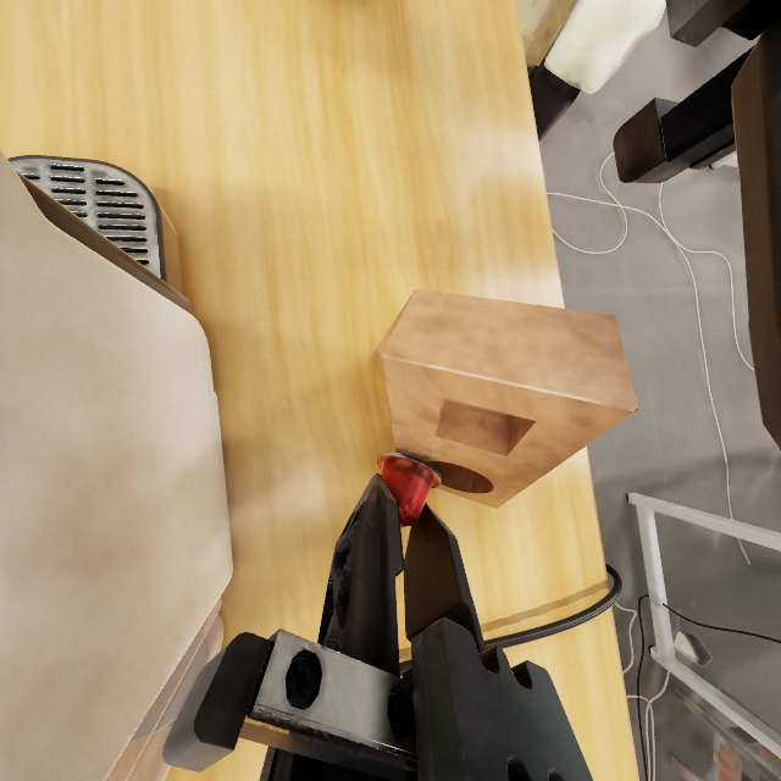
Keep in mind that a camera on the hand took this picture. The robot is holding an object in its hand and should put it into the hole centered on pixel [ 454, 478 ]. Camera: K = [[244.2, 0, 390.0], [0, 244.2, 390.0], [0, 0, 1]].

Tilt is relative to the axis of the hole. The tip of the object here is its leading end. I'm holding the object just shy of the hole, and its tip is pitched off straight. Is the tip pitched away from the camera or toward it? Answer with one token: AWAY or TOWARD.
AWAY
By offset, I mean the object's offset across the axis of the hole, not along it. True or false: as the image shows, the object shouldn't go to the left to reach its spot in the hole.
True
